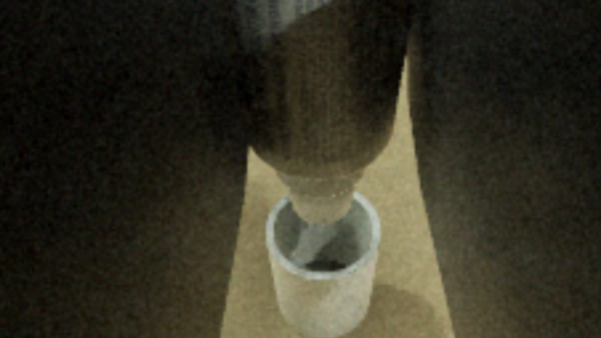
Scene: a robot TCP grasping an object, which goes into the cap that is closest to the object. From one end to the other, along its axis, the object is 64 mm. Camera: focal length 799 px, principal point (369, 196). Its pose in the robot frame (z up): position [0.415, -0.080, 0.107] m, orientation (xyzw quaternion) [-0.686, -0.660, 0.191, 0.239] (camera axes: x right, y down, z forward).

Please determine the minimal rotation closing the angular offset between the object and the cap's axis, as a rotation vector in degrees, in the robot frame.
[-1, -1, 0]
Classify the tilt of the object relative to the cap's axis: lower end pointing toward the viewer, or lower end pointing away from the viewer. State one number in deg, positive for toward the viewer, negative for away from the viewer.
-1
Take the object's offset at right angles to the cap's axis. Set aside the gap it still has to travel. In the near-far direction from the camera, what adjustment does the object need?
Move it farther from the camera.
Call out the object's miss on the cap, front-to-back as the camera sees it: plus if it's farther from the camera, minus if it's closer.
-2 mm
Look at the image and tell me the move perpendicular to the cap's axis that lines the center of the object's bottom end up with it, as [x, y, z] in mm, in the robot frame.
[-1.8, 0.3, 0.0]
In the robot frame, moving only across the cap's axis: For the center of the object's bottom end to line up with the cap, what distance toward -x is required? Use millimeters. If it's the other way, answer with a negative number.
2
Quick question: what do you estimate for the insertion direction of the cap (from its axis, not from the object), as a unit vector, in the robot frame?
[0.00, 0.00, -1.00]
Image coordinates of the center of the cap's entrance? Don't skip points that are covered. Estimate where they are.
(323, 229)
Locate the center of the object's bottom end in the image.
(321, 203)
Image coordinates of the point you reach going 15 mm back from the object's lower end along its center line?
(320, 124)
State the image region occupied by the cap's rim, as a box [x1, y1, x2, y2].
[274, 189, 372, 271]
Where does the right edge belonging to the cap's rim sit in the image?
(373, 229)
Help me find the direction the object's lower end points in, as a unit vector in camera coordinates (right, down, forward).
[-0.04, 0.56, 0.83]
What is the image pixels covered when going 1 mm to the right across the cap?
7.7
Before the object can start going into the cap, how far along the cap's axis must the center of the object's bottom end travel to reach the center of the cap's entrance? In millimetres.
8 mm
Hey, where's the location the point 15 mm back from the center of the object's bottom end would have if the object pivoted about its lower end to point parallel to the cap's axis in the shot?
(322, 121)
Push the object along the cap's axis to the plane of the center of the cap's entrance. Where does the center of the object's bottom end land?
(321, 241)
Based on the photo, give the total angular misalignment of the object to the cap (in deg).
2 degrees
